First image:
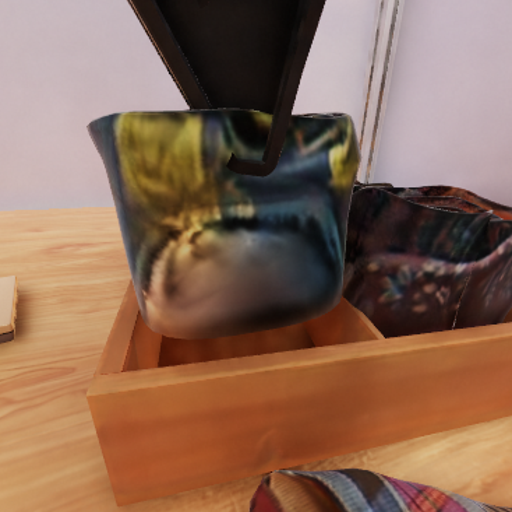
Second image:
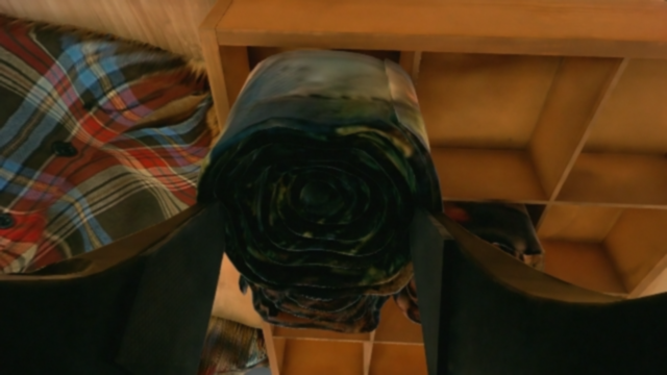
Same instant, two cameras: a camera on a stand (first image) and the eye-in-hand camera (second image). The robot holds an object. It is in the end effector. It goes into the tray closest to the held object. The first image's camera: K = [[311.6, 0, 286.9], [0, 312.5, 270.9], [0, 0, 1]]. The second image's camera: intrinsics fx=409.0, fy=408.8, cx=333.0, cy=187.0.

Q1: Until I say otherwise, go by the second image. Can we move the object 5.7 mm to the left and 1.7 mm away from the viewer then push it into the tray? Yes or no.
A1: No. Tilt the object's back end 5 degrees away from the viewer, pivoting on its leading end. Then make that move, and slide it straight in.
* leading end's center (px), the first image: (241, 277)
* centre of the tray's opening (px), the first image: (246, 293)
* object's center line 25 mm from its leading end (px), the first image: (236, 221)
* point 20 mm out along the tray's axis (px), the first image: (246, 248)
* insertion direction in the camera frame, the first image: [-0.06, 0.90, 0.42]
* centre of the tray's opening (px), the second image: (317, 130)
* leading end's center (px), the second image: (329, 134)
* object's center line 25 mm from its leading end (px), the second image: (326, 165)
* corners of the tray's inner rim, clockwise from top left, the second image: (217, 43), (416, 49), (393, 195), (244, 189)
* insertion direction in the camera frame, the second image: [0.04, -0.68, 0.73]
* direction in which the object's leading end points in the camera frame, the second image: [0.04, -0.62, 0.78]
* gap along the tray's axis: 4.4 mm
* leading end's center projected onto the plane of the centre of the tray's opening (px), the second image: (330, 128)
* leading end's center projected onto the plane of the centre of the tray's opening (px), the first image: (241, 286)

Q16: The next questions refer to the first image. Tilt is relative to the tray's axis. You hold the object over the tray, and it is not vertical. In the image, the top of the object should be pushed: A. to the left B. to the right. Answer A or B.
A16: B

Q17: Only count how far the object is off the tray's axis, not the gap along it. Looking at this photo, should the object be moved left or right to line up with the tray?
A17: It should be moved right.

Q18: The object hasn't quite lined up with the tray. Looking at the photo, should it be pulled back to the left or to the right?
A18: It should be pulled back to the right.

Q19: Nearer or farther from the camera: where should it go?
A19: nearer

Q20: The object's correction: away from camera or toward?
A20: Toward the camera.
